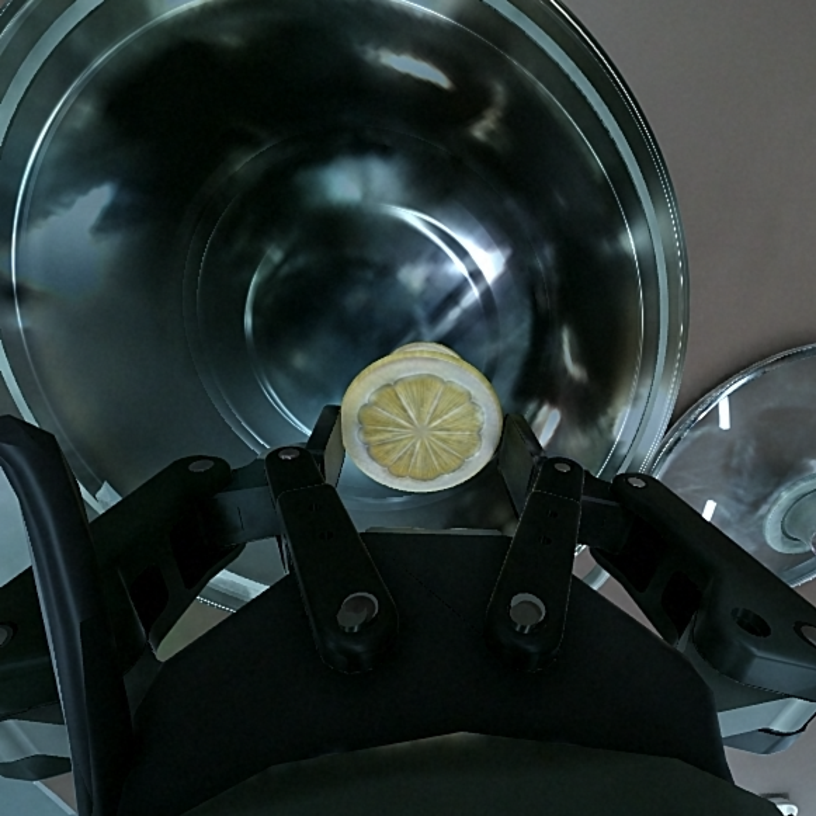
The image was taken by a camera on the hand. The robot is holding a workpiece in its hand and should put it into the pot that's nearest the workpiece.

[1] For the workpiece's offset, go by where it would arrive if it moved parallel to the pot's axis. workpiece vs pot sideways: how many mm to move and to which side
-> 26.7 mm, left
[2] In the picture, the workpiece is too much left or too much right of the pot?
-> Too much right
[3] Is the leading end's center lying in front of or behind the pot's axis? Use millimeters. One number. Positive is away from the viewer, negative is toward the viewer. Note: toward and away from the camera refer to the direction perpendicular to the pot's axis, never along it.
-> 5.0
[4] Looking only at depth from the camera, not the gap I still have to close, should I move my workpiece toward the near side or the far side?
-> Toward the near side.
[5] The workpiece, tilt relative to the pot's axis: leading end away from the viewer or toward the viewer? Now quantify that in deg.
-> Toward, 9°
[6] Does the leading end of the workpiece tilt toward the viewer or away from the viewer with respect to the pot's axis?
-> Toward
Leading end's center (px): (421, 425)
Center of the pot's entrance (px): (356, 390)
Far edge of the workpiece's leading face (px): (407, 485)
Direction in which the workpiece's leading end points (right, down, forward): [-0.06, -0.58, 0.81]
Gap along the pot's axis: 10.2 mm
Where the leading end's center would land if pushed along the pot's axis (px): (421, 415)
